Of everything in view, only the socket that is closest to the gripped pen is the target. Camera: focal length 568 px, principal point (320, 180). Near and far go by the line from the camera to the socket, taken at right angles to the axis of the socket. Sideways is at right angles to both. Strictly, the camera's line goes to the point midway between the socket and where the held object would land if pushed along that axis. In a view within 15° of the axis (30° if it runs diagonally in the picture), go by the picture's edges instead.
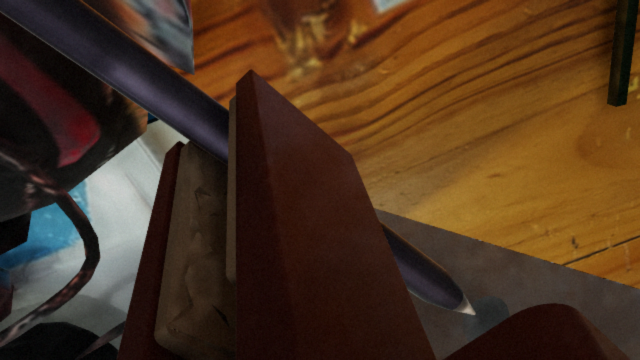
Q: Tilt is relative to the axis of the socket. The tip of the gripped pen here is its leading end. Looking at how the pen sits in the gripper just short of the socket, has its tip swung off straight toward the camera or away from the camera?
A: Its tip has swung 4° away from the camera.

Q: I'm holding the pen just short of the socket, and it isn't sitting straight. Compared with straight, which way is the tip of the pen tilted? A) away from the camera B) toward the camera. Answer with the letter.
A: A

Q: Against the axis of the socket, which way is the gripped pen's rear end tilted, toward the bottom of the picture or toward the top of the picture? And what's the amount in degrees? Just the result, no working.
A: 2° down

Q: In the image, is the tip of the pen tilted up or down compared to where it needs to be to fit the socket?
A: up

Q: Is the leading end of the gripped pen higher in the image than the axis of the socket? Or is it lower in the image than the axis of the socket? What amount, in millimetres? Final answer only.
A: 0 mm

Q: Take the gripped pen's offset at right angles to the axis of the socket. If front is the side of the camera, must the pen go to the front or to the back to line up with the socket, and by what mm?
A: To the back, 2 mm.
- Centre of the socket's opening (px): (485, 320)
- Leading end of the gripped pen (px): (474, 313)
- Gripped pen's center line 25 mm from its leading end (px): (408, 266)
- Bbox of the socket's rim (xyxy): [462, 296, 509, 345]
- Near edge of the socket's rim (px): (502, 334)
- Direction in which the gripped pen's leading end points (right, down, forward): [0.68, 0.50, 0.54]
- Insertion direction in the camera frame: [0.68, 0.55, 0.48]
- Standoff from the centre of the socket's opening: 6 mm
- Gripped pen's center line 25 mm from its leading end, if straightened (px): (407, 259)
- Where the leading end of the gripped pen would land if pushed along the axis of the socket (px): (489, 325)
